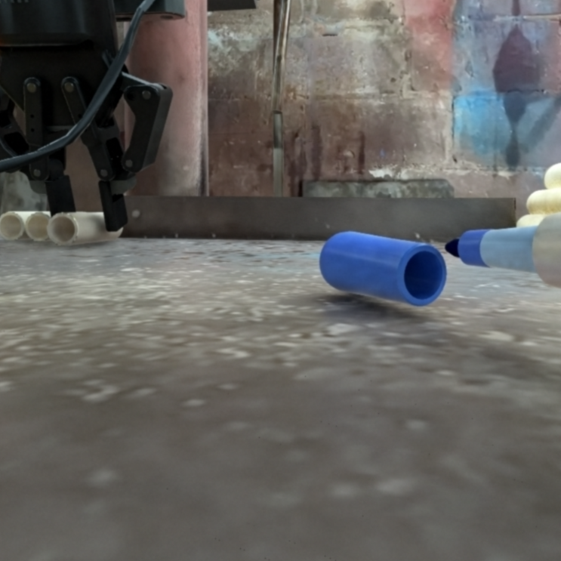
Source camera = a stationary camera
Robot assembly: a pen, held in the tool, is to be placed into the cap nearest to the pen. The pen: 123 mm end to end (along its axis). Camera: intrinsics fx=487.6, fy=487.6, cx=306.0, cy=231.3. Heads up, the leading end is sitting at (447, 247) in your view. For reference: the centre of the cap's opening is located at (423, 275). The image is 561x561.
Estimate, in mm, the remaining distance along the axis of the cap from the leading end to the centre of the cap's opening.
3.5 mm

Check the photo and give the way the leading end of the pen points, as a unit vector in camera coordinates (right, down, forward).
[-0.47, 0.01, 0.88]

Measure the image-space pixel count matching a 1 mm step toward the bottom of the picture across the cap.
4.3

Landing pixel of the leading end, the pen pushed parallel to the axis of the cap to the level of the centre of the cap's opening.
(436, 246)

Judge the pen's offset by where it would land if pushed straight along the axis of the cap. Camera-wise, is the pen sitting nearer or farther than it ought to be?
farther

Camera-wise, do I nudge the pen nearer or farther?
nearer

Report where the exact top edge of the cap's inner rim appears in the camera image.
(426, 250)

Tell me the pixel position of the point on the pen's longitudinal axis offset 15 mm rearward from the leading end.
(500, 248)

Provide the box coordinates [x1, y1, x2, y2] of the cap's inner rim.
[404, 251, 442, 299]

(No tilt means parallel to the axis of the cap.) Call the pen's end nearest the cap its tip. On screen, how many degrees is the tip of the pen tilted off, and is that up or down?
3°, down

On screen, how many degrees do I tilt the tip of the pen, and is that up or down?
3°, up

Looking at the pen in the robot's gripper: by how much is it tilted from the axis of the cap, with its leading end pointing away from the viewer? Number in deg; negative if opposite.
-1
